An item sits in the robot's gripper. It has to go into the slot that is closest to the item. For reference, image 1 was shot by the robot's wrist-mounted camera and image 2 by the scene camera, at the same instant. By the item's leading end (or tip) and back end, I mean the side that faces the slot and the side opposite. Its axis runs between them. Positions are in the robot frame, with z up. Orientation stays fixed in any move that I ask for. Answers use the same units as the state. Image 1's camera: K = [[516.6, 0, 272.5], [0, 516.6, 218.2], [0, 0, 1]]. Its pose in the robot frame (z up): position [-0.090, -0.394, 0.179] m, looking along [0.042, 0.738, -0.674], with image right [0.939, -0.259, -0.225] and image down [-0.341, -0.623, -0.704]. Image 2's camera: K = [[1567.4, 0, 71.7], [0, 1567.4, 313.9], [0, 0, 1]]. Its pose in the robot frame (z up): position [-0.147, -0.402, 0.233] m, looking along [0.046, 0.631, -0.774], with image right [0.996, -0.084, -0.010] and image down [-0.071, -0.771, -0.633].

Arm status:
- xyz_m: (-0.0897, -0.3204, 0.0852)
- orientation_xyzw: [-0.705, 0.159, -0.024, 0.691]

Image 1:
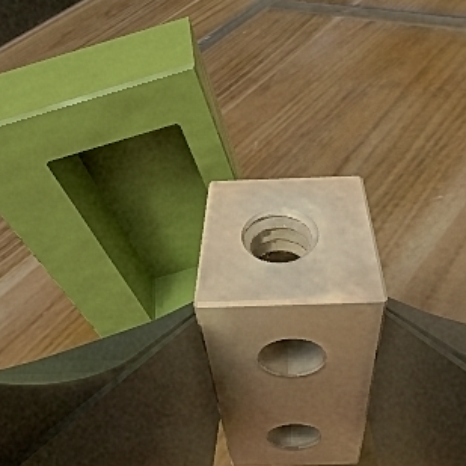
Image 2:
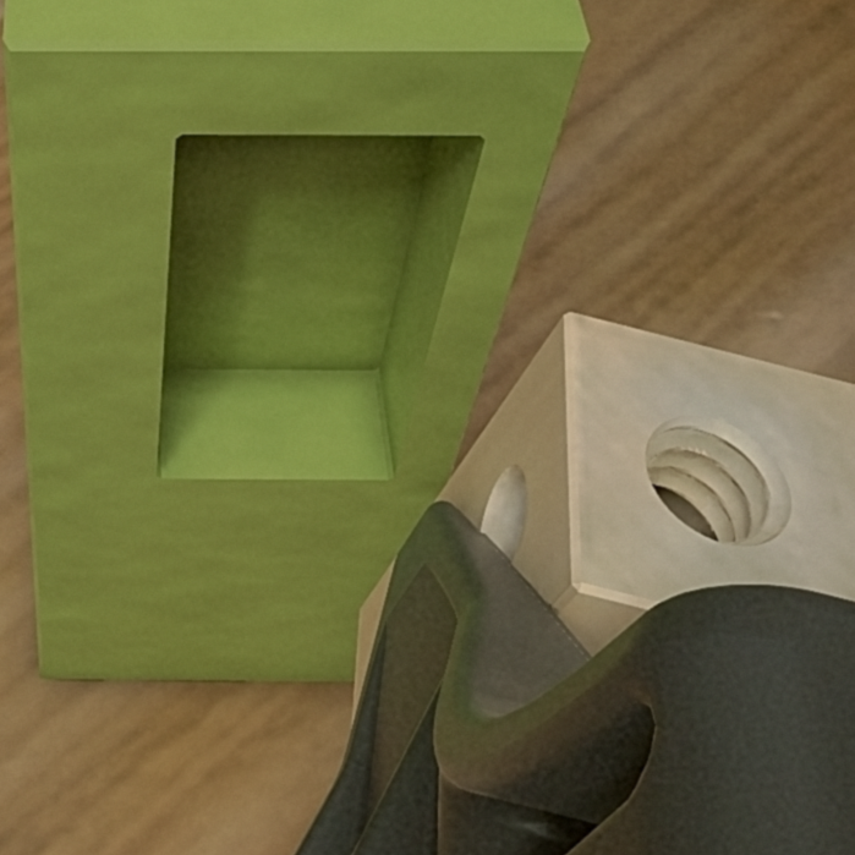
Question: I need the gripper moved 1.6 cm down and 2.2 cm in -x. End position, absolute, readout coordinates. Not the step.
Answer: (-0.1117, -0.3204, 0.0692)
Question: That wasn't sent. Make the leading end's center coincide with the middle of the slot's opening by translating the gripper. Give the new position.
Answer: (-0.1162, -0.2955, 0.0886)
